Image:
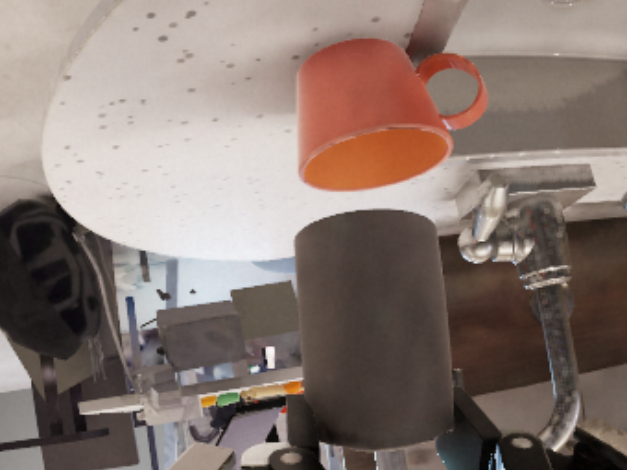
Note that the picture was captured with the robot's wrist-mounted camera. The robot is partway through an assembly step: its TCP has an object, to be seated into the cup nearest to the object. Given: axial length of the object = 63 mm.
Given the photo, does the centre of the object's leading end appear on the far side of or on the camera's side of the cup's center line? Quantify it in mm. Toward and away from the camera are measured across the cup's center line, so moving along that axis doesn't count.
Camera's side, 31 mm
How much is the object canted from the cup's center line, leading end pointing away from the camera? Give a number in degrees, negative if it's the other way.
5
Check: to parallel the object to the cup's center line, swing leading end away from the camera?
No
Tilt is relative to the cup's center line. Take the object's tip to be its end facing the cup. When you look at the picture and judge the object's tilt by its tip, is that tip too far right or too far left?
The tip is too far right.
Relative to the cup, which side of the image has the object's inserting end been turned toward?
Right
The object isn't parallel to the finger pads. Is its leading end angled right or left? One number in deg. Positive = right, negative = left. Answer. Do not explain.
-1
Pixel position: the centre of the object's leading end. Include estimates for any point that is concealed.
x=365, y=235
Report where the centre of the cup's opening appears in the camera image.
x=376, y=163
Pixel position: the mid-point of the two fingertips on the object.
x=374, y=413
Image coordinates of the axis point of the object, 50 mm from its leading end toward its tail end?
x=380, y=403
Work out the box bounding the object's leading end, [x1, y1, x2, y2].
[293, 207, 436, 257]
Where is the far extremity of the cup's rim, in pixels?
x=381, y=186
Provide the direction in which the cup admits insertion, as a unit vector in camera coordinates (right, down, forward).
[-0.16, -0.98, 0.08]
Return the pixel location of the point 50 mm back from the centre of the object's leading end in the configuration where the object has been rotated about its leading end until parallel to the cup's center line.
x=396, y=401
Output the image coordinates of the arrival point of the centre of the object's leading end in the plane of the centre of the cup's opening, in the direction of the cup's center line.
x=342, y=134
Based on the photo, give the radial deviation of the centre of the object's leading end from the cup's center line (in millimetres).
32 mm
